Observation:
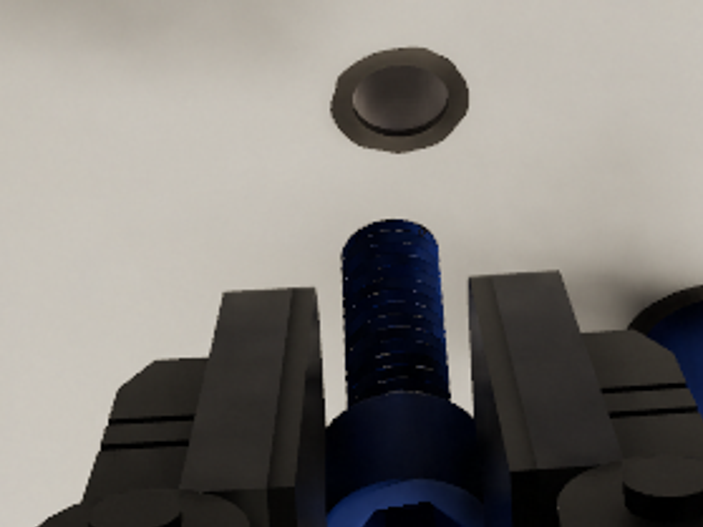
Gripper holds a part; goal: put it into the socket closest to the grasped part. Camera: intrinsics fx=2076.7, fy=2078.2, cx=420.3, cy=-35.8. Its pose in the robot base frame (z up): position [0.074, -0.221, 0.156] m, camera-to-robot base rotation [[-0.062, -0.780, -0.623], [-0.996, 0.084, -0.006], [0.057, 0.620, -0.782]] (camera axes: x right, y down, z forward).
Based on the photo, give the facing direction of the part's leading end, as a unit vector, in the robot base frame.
[0.00, 0.00, -1.00]

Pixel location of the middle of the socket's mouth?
(400, 101)

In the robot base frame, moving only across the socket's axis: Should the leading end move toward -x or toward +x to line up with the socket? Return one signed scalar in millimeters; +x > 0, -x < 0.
-2

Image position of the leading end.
(389, 249)

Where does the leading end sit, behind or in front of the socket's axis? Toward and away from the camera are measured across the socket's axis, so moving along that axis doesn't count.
in front

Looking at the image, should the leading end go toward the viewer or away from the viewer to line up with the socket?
away

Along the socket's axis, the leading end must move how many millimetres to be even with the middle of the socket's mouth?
20 mm

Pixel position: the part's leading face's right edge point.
(438, 246)

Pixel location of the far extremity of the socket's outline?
(402, 137)

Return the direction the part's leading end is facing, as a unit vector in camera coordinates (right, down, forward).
[-0.06, -0.62, 0.78]

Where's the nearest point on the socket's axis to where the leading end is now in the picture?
(412, 261)

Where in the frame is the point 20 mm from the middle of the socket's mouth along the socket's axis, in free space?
(412, 262)

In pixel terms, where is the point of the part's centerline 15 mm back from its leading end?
(398, 390)

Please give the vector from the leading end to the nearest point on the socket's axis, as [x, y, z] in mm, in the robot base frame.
[-1.6, -1.8, 0.0]

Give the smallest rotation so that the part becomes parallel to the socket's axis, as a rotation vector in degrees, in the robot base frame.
[0, 0, 0]

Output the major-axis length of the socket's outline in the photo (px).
97

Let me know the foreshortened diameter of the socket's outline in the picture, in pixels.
71

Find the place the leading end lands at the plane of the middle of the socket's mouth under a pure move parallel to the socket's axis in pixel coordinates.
(379, 89)
